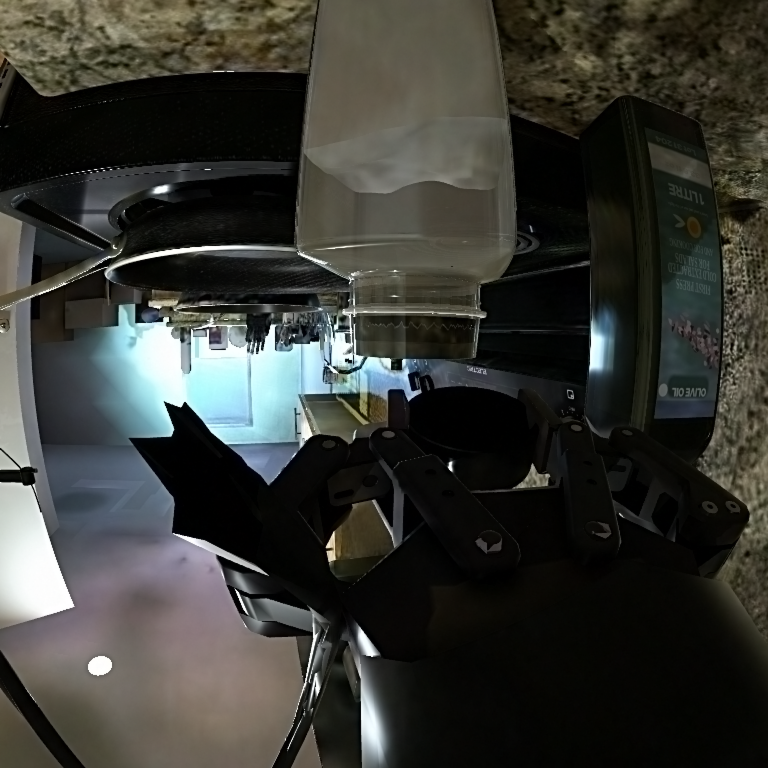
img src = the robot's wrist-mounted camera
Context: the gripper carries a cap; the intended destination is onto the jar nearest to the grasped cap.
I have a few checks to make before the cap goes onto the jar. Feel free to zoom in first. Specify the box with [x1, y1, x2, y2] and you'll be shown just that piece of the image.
[190, 150, 650, 610]
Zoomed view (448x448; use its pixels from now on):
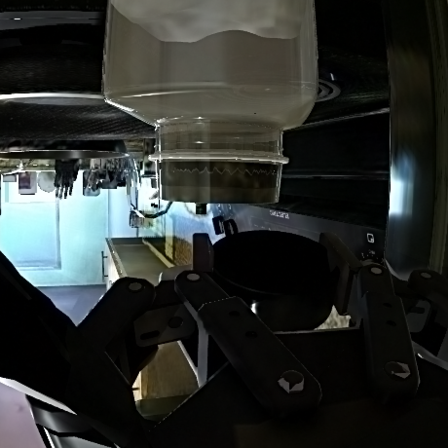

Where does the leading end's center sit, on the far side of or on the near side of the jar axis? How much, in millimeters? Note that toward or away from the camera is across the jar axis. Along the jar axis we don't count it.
Hard to tell from this view: probably between 4 mm to the near side and 13 mm to the far side. I'd look again from closer, or from another side.

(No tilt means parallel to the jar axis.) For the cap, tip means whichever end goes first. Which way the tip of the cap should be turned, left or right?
It should be turned to the left.

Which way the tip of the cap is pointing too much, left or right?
It points too much to the right.

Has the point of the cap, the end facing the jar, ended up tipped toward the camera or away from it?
Toward the camera

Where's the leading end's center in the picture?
(274, 257)

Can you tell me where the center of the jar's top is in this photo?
(217, 199)

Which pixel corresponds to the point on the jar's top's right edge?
(279, 201)

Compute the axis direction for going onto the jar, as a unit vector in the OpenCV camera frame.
[0.01, -0.99, -0.14]

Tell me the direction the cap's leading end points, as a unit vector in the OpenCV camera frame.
[0.00, -0.91, -0.41]

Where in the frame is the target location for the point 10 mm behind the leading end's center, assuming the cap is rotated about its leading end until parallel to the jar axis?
(272, 281)

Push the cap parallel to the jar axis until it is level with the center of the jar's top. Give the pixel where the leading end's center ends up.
(276, 201)

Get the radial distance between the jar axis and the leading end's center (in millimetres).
24
